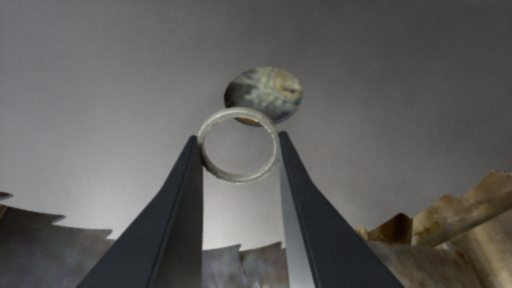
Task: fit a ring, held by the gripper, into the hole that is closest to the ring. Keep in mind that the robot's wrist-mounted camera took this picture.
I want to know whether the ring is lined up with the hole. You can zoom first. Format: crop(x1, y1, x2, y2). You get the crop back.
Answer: crop(130, 0, 360, 230)
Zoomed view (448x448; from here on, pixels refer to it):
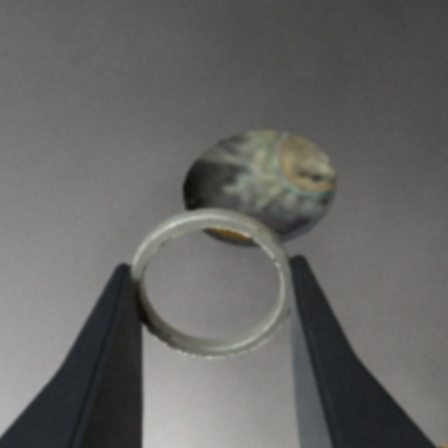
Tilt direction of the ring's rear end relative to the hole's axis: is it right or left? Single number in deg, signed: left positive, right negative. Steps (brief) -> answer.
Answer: Leading end at [212, 283]
10 mm back along its center line: [211, 312]
If it were straight, that would be at [214, 326]
The difference has a component of 1.3 px left
At about 5.71 px/mm, that's 1.3 / 5.71 = 0.2 mm
Its rear end leans asin(0.2 / 10) = 1° that way, so its leading end points right
=> 1
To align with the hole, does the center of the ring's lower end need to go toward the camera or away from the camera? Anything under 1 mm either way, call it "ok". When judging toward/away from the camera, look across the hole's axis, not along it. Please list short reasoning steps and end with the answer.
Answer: Leading end at [212, 283], hole at [260, 194]
Gap along the axis ≈ 16.8 mm
Pushed straight in, it lands at [210, 220]
Its miss has a component of 22.2 px away from the camera
Scale that way ≈ 3.64 px/mm
Offset = 22.2 / 3.64 = 6.1 mm
=> toward
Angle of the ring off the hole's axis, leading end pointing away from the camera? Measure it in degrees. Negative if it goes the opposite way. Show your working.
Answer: If it were straight, the ring would be seen about 50° from end-on
It's seen about 30° from end-on
Its rear end leans 50 - 30 = 20° toward the camera, so its leading end points away from the camera
=> 20
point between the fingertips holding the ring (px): [216, 284]
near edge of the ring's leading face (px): [205, 208]
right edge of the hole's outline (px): [337, 188]
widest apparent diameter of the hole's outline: 155 px
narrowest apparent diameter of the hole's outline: 116 px
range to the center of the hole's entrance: 12.0 cm
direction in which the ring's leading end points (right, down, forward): [-0.02, -0.50, 0.87]
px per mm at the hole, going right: 5.0
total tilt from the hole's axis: 20°
